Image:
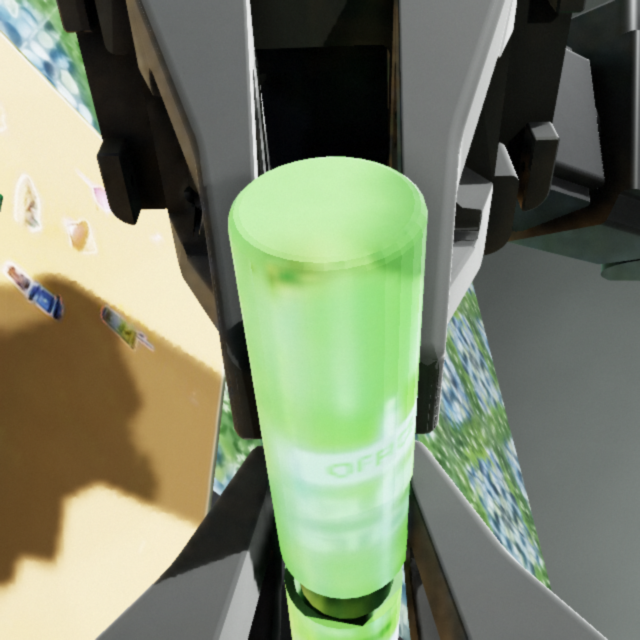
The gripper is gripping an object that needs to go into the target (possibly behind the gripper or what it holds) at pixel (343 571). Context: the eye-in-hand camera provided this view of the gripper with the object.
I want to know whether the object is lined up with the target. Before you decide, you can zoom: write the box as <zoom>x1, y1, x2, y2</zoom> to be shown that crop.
<zoom>150, 290, 500, 640</zoom>
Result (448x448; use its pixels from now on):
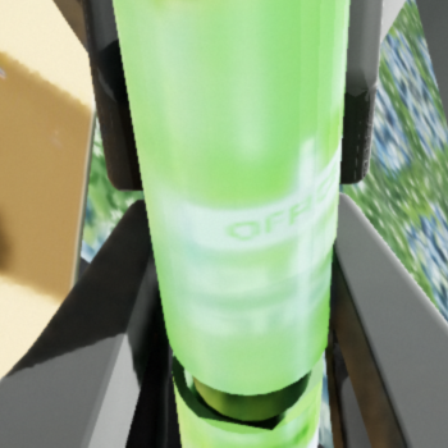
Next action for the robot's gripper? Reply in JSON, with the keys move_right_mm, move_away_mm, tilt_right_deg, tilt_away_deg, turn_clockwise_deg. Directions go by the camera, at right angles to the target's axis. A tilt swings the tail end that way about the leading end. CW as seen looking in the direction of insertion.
{"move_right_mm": -0.4, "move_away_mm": 1.8, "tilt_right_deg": 1, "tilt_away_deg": 1, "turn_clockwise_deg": 0}
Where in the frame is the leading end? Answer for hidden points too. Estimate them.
[251, 362]
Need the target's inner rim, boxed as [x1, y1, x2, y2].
[184, 305, 311, 421]
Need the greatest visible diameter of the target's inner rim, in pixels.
128
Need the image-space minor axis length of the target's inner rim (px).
116
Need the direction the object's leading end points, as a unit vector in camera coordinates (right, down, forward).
[0.05, 0.73, 0.68]
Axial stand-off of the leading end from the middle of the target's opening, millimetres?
3 mm
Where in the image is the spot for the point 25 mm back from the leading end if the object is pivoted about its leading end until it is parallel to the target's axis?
[248, 237]
